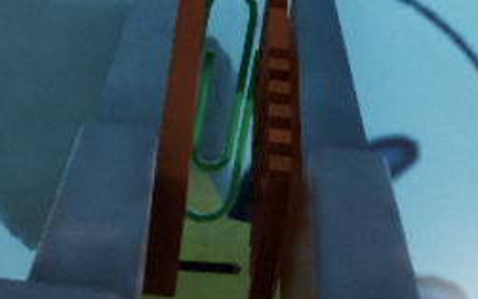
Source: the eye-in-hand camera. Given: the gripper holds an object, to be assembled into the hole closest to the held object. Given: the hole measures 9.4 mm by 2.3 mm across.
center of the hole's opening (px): [193, 266]
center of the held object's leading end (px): [197, 222]
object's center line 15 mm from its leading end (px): [219, 103]
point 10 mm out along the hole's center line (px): [201, 183]
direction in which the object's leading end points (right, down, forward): [-0.17, 0.97, 0.15]
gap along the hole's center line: 1.5 mm
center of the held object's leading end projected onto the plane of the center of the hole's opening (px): [196, 234]

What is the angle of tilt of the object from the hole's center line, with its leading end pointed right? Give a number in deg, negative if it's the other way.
-5

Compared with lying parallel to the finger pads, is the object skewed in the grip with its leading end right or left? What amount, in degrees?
4° left

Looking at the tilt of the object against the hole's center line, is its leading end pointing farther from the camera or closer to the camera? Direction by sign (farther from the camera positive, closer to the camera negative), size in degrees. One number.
-3

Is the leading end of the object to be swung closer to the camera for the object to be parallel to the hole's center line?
no

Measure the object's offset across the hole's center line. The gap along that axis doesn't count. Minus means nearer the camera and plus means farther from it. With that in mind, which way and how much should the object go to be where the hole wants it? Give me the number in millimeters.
-8.3 mm

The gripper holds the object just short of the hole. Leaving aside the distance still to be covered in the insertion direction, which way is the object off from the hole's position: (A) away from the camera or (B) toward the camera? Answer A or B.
A
